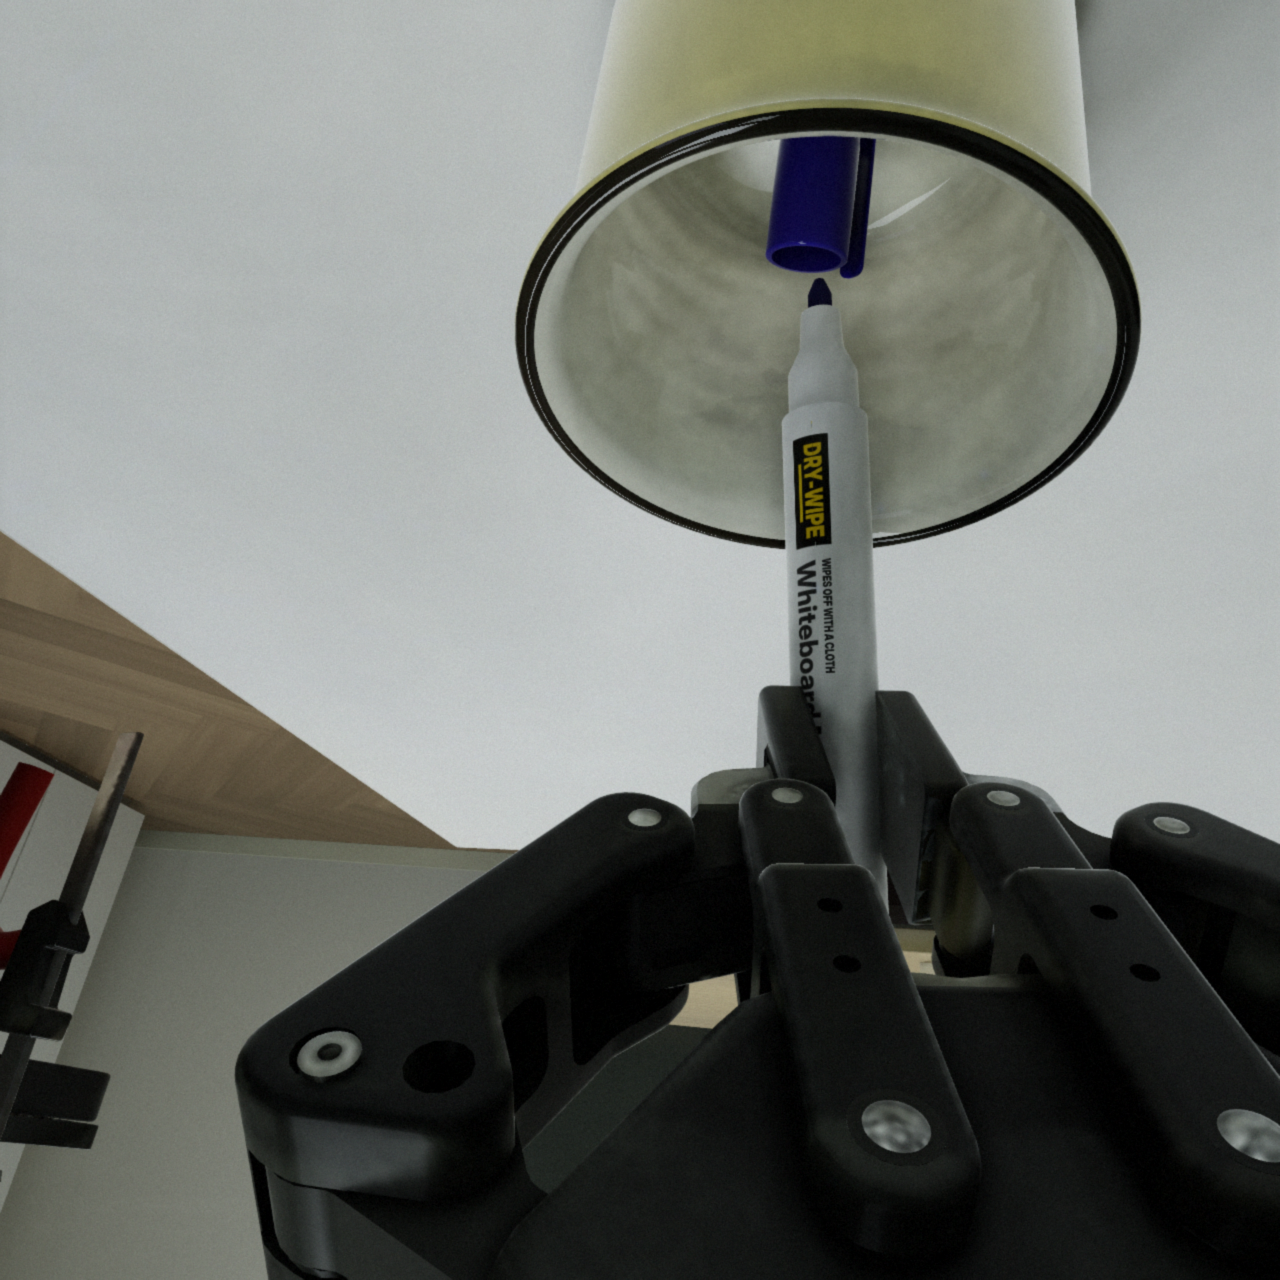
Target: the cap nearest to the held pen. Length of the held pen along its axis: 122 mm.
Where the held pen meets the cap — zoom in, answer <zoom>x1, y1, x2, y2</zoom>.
<zoom>730, 180, 970, 420</zoom>
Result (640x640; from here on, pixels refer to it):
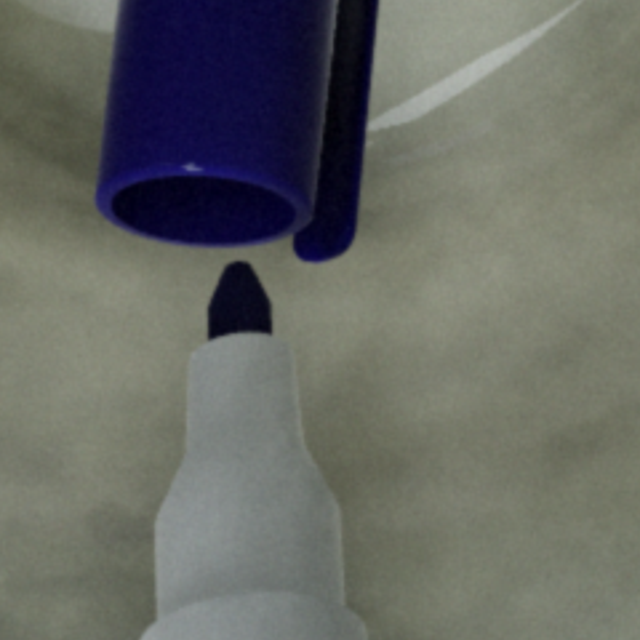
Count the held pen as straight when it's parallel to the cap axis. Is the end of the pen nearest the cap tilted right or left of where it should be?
left
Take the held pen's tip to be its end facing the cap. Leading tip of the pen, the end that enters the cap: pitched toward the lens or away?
Away
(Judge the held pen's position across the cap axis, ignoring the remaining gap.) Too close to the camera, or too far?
Too close.
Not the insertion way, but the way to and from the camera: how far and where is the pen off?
5 mm too close to the camera
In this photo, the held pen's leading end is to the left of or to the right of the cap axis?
Right
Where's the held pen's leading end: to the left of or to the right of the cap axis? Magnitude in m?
Right, 0.003 m
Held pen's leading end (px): (237,262)
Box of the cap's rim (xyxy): [110, 175, 295, 243]
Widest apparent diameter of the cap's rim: 185 px
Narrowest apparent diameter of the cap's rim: 66 px
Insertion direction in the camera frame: [0.11, -0.99, -0.03]
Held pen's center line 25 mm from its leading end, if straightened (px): (194,621)
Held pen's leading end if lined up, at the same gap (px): (194,283)
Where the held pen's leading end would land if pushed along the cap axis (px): (246,187)
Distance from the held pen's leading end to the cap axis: 0.006 m
